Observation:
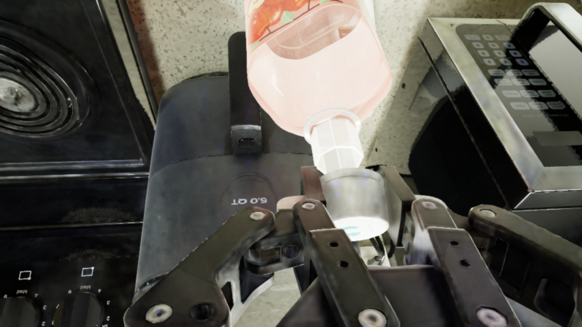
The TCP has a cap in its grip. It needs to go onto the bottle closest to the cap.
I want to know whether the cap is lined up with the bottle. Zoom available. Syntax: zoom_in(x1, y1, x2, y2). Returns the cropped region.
zoom_in(250, 70, 430, 250)
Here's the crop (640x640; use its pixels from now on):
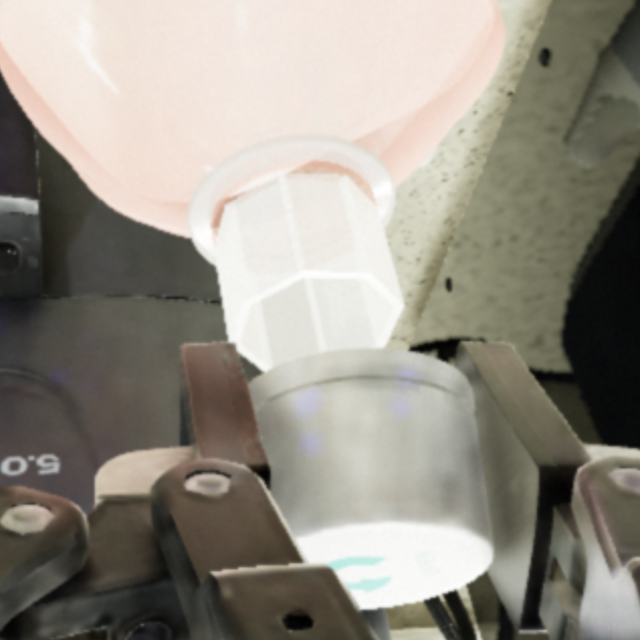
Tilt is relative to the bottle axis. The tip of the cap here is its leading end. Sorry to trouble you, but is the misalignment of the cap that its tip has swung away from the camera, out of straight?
No
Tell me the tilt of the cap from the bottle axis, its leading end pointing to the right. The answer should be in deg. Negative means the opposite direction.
+6
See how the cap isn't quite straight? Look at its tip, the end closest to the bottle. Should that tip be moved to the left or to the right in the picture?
Left
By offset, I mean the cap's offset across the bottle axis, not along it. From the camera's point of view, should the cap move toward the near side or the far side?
Toward the far side.
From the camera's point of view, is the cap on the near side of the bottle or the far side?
The near side.
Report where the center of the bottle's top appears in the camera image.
[315, 325]
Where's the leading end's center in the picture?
[350, 404]
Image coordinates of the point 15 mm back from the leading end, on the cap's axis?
[363, 510]
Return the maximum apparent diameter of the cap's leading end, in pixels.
240
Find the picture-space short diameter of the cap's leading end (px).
110
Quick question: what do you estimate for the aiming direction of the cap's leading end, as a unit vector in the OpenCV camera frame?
[-0.02, -0.86, 0.52]
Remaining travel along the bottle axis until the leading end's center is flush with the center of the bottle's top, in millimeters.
21 mm
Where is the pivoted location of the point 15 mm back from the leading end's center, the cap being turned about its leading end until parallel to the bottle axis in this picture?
[374, 504]
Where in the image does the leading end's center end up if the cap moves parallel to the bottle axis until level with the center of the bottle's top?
[322, 281]
